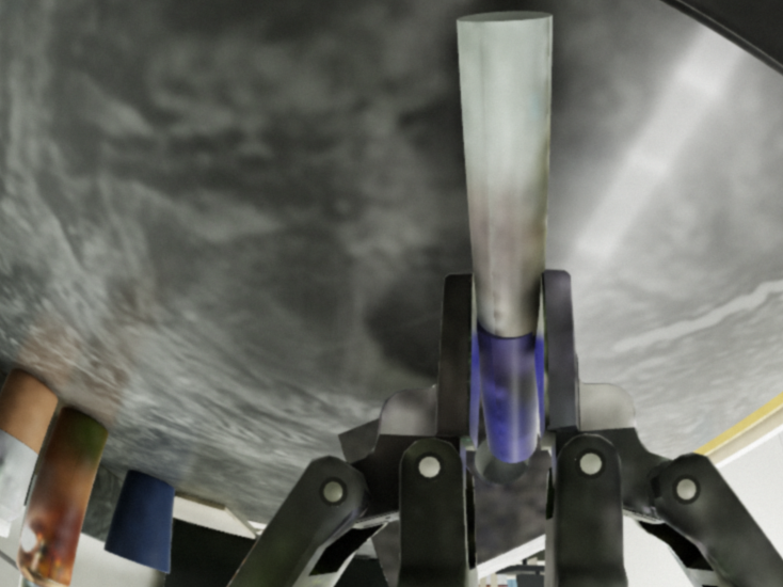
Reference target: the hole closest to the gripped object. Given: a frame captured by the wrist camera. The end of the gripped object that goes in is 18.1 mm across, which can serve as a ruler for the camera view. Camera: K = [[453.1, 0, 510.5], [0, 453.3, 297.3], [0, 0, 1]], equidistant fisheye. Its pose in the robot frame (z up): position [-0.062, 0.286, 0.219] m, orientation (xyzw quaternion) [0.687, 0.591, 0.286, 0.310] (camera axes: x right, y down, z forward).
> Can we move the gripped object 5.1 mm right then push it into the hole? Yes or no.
No. That move goes the wrong way. Tilt the gripped object's tail end 3° left and 8° towards the camera, pivoting on its leading end. Shift the gripped object 5.1 mm left. Then push it straight in.
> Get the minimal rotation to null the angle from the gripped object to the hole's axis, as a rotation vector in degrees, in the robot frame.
[1, 8, 1]
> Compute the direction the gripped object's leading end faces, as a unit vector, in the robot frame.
[0.99, -0.10, 0.14]
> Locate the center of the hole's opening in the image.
(501, 458)
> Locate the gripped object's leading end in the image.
(512, 441)
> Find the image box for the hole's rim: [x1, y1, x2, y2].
[474, 433, 528, 484]
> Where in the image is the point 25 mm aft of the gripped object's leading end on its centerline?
(508, 402)
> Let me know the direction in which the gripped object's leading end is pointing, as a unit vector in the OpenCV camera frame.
[0.04, 0.75, 0.66]
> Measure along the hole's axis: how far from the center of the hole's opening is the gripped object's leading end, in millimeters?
15.6 mm
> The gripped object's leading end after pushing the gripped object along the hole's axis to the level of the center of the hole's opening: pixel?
(514, 456)
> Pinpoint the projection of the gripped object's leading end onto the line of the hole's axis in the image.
(498, 444)
